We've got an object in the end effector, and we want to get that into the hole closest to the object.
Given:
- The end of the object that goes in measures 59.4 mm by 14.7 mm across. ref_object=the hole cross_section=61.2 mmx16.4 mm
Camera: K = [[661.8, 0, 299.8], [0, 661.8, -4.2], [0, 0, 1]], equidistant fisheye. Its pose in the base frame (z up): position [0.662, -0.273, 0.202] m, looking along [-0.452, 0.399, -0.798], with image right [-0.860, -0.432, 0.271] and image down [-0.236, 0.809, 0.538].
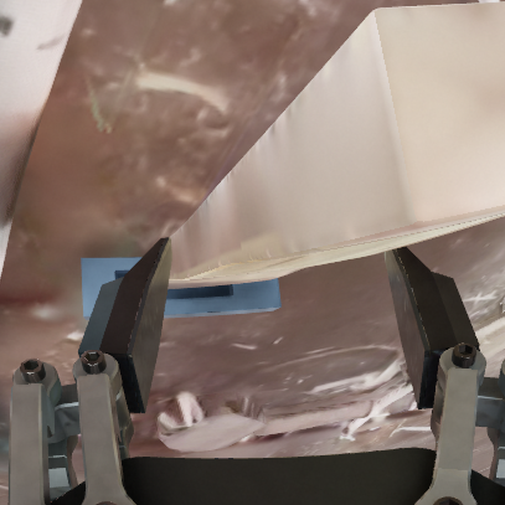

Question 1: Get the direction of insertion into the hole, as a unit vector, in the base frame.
[-0.29, 0.85, -0.43]
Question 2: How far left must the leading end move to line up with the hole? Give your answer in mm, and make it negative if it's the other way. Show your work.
Leading end at (212, 272), hole at (174, 284)
Gap along the axis ≈ 11.7 mm
Pushed straight in, it lands at (210, 275)
Its miss has a component of 35.4 px right
Scale that way ≈ 1.92 px/mm
Offset = 35.4 / 1.92 = 18.4 mm
Answer: 18.4
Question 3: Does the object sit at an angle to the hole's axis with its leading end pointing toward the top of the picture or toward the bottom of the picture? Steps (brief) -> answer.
Leading end at (212, 272)
50 mm back along its center line: (227, 267)
If it were straight, that would be at (226, 256)
The difference has a component of 11.0 px toward the bottom of the picture
At about 2.21 px/mm, that's 11.0 / 2.21 = 5.0 mm
Its rear end leans asin(5.0 / 50) = 6° that way, so its leading end points toward the top of the picture
Answer: up
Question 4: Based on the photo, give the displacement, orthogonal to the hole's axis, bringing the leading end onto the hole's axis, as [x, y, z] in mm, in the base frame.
[18.0, 7.1, 2.2]
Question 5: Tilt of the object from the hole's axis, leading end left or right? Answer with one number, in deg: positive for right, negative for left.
-1
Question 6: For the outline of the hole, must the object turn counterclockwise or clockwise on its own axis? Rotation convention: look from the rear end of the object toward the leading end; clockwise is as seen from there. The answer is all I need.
clockwise
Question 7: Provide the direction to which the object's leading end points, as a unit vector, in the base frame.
[-0.27, 0.81, -0.52]
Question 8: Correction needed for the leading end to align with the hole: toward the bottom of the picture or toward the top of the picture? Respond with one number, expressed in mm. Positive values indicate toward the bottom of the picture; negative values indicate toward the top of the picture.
6.0
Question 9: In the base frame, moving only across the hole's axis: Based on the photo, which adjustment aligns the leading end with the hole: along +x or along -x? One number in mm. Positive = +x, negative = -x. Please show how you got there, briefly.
Move right ≈ -18.5 mm, along [-0.96, -0.23, 0.17]
Move toward the bottom of the picture ≈ 6.0 mm, along [0.05, 0.46, 0.88]
x: -18.5 × -0.96 + 6.0 × 0.05 = 18.1 mm
Answer: 18.1
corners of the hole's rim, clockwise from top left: (114, 270), (230, 265), (233, 296), (116, 301)
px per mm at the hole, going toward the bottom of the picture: 1.9
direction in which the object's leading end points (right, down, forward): [-0.26, 0.44, 0.86]
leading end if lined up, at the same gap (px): (175, 281)
